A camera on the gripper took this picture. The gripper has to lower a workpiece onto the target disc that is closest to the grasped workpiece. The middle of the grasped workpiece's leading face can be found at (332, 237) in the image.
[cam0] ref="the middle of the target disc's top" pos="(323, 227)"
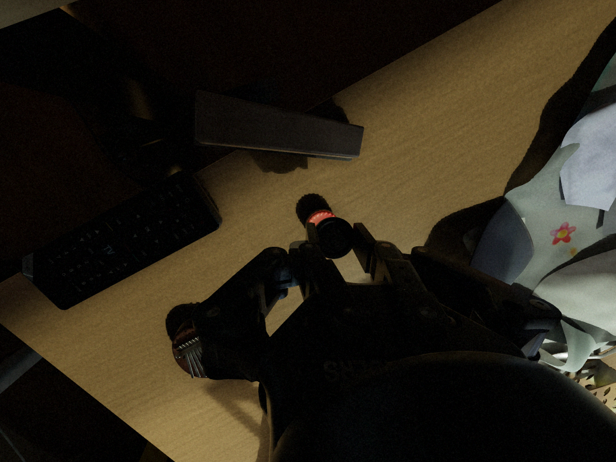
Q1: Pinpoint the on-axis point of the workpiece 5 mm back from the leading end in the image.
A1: (333, 238)

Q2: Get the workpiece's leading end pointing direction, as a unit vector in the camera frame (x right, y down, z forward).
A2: [-0.04, -0.06, 1.00]

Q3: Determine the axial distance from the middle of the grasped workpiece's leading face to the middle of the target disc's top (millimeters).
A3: 34.2

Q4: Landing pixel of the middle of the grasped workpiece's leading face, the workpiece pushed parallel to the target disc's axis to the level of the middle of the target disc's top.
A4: (323, 223)

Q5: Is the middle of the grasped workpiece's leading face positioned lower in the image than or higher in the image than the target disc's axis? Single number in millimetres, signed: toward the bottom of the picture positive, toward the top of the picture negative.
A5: -4.2

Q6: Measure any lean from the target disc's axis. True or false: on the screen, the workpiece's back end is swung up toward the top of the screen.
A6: True

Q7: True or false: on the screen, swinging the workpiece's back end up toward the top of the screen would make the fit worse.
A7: True

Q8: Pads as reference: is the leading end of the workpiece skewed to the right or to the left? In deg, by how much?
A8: Can't tell exactly from this view: somewhere between 24 degrees left and 5 degrees right. I'd look again from closer, or from another side.

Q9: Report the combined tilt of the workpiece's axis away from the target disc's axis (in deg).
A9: 13
